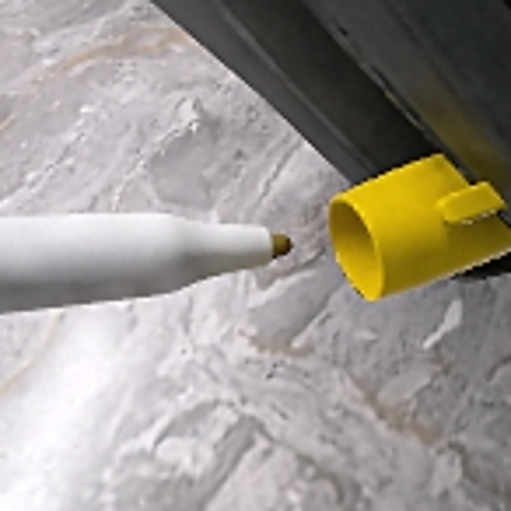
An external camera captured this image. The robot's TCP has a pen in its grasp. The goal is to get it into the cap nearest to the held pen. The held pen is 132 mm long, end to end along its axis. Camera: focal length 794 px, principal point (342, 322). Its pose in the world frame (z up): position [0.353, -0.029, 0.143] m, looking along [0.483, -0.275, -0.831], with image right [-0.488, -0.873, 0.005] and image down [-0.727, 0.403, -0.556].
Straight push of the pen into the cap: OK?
Not yet. Swing the pen's back end 15 deg down in the image and 4 deg away from the camera, pivoting on its leading end. Move the pen 3 mm down in the image and 6 mm towards the camera. Then push it straight in.
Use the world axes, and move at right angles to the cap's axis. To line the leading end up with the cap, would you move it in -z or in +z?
+z
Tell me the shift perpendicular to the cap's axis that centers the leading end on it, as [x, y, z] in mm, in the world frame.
[-5.8, -0.2, 3.4]
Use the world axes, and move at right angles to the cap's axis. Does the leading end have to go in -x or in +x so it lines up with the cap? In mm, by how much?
-x, 6 mm
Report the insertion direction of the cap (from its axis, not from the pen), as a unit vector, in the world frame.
[0.00, -1.00, -0.07]
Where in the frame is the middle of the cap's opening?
(354, 249)
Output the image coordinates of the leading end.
(292, 244)
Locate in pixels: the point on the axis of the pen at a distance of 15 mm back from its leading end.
(144, 255)
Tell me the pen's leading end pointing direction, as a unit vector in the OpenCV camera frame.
[0.91, -0.11, 0.41]
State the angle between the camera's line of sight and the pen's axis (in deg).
69 deg
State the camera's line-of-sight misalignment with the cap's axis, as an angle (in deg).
68 deg
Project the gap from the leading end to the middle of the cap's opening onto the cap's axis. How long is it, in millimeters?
4 mm
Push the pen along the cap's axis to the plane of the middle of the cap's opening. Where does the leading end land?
(323, 232)
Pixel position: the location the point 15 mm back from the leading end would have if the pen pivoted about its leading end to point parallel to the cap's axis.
(152, 296)
